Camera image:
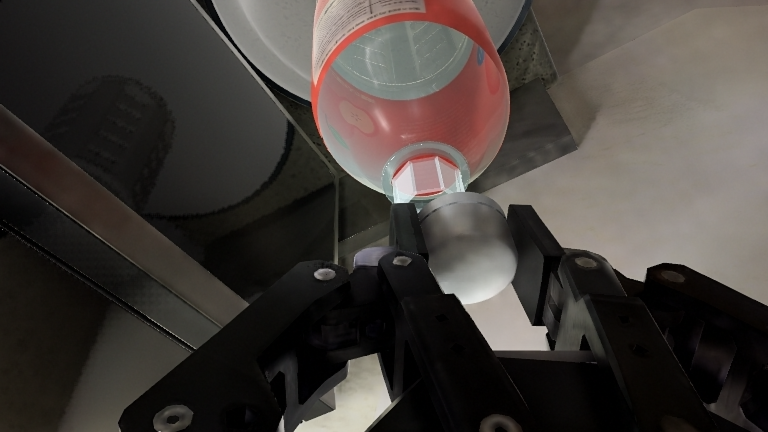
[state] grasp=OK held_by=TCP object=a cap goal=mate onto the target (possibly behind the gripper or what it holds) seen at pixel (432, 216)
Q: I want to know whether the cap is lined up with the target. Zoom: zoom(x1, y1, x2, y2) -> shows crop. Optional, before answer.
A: zoom(310, 100, 550, 340)
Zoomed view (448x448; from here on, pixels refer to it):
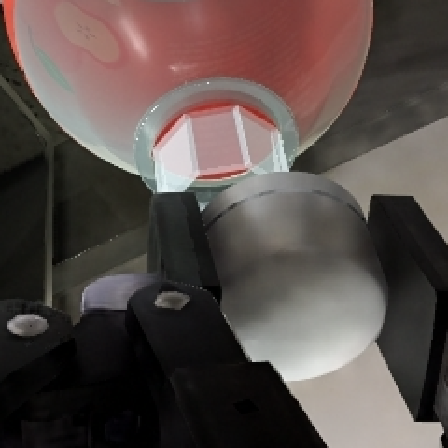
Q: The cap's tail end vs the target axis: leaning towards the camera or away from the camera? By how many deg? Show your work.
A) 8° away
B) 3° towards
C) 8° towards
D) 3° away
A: Leading end at (277, 241)
20 mm back along its center line: (296, 321)
If it were straight, that would be at (296, 326)
The difference has a component of 5.0 px towards the camera
At about 4.11 px/mm, that's 5.0 / 4.11 = 1.2 mm
Its tail end leans asin(1.2 / 20) = 3° that way, so its leading end points away from the camera
Answer: B
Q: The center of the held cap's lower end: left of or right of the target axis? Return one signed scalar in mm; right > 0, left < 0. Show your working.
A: Leading end at (277, 241), target at (228, 217)
Gap along the axis ≈ 7.0 mm
Pushed straight on, it lands at (271, 215)
Its miss has a component of 43.1 px right
Scale that way ≈ 5.56 px/mm
Offset = 43.1 / 5.56 = 7.8 mm
Answer: 7.8
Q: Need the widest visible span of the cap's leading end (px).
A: 179 px
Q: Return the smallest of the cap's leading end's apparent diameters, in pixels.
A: 133 px
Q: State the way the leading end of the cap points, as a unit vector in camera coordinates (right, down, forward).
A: [-0.04, -0.62, 0.78]
